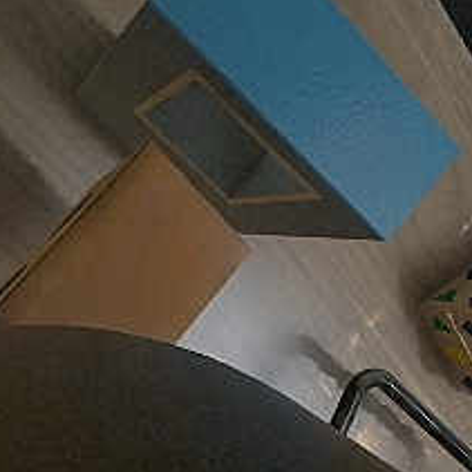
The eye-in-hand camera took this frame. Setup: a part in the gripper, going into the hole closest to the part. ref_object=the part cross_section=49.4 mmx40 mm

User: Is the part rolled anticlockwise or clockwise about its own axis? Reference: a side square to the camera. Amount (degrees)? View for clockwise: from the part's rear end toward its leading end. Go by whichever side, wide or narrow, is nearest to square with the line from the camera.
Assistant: Clockwise, 10°
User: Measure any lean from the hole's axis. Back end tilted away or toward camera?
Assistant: toward
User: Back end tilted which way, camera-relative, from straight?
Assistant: Toward the camera.
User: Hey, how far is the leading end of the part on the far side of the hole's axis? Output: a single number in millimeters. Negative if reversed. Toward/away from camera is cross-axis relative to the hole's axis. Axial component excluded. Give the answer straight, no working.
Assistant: -0.6
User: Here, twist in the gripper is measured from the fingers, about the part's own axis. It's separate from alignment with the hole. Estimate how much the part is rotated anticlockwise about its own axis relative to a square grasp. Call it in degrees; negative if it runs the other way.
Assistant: 1
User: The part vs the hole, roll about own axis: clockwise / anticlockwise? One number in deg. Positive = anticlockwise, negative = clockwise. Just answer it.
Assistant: 2
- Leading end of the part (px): (165, 212)
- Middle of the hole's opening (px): (215, 149)
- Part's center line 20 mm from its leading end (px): (123, 261)
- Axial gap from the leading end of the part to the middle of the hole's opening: 24.1 mm
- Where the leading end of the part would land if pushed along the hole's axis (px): (216, 149)
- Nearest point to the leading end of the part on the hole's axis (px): (164, 212)
